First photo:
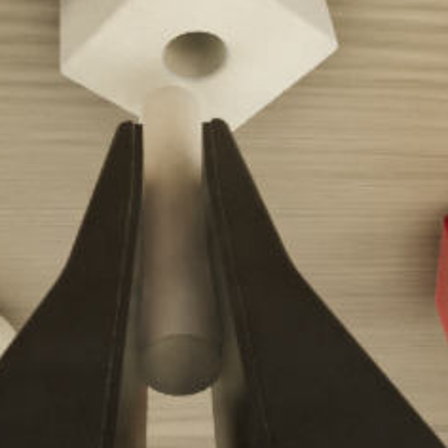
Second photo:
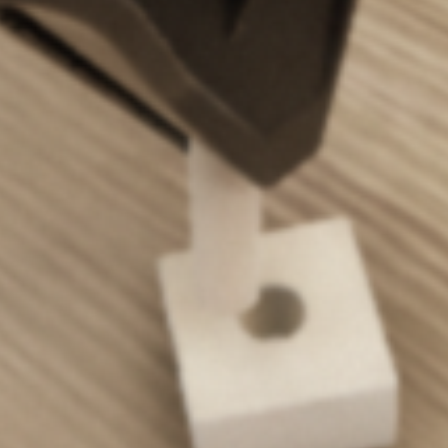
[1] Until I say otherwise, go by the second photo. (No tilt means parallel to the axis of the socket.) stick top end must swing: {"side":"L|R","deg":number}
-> {"side":"L","deg":6}
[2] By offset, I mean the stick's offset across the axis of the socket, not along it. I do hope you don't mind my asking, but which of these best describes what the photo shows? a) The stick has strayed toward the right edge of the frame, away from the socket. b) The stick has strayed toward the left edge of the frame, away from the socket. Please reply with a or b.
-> b
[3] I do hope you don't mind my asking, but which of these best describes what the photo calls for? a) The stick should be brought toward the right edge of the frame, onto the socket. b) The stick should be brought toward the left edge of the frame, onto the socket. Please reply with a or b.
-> a
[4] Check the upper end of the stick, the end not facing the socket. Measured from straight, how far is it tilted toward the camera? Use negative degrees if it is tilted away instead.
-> -11°
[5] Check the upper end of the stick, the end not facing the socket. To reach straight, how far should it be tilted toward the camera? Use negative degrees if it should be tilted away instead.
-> 11°
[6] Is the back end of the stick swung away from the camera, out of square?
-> Yes
